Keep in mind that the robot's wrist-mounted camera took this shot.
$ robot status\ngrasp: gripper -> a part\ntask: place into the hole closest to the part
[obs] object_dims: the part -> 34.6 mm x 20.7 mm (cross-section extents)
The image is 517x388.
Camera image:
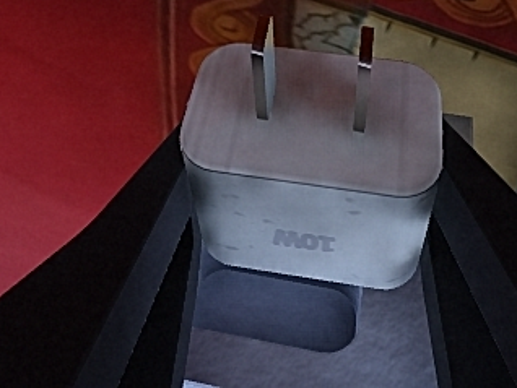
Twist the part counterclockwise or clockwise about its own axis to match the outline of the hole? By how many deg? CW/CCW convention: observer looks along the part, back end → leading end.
1° clockwise

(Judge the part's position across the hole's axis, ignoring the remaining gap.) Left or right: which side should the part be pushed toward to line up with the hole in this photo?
left

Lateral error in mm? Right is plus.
8 mm

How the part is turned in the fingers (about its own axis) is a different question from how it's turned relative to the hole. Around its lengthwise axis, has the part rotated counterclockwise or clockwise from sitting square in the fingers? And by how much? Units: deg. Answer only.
8° clockwise

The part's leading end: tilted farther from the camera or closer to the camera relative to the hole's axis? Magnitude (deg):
1° farther

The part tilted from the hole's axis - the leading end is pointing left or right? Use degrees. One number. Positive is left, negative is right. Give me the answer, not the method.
-1

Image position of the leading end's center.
(312, 214)

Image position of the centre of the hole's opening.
(267, 276)

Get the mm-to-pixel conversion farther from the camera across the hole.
5.6

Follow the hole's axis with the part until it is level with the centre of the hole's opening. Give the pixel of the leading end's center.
(310, 275)

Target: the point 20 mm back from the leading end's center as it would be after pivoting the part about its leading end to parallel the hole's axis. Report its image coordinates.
(313, 147)
